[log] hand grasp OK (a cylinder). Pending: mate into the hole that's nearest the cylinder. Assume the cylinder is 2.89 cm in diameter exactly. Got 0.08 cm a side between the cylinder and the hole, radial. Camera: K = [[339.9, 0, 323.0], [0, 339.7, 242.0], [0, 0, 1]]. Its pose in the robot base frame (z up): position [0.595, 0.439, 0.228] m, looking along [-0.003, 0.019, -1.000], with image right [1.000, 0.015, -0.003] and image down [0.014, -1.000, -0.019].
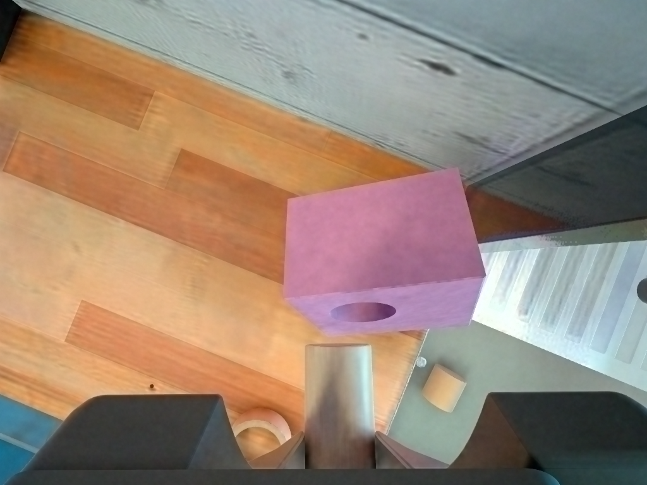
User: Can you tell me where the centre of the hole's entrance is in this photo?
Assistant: [362, 313]
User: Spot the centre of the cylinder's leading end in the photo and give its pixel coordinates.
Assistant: [337, 344]
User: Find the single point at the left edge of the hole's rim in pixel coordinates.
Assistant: [329, 314]
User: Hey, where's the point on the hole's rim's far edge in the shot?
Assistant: [362, 322]
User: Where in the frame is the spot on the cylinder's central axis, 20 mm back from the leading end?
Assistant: [338, 393]
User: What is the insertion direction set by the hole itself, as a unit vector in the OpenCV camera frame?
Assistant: [-0.01, -0.88, 0.48]
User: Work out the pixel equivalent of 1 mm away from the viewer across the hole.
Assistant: 0.7
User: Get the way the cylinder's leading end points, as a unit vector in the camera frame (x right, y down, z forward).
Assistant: [-0.01, -0.97, 0.25]
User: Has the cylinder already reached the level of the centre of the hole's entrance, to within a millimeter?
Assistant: no
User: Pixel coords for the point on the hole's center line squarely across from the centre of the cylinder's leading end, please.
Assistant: [364, 344]
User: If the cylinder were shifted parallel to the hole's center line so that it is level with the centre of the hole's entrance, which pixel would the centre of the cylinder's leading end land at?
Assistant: [336, 313]
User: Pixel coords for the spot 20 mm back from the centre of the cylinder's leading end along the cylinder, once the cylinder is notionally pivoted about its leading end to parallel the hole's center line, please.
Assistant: [339, 394]
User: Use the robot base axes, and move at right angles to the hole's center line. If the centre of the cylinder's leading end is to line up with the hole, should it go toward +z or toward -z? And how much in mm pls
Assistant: 0.2 mm -z
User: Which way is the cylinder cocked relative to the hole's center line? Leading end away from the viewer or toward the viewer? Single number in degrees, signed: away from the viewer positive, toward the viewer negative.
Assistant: -14
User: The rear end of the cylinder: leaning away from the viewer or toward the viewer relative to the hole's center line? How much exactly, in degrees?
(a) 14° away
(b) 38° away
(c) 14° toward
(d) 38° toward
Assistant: a
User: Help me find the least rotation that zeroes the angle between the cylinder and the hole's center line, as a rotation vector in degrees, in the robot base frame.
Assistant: [-14, 0, 0]
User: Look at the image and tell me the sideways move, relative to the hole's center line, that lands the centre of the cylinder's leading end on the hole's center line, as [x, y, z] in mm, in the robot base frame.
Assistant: [11.8, 0.3, -0.2]
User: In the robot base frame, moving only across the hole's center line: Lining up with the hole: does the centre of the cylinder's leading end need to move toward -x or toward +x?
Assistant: +x
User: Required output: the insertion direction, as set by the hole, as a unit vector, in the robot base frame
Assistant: [-0.03, 0.88, -0.47]
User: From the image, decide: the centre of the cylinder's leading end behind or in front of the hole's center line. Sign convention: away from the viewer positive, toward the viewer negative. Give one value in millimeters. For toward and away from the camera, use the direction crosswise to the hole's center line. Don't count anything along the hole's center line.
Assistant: -1.0
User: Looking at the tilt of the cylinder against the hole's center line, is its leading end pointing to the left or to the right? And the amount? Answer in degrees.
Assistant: 1° right
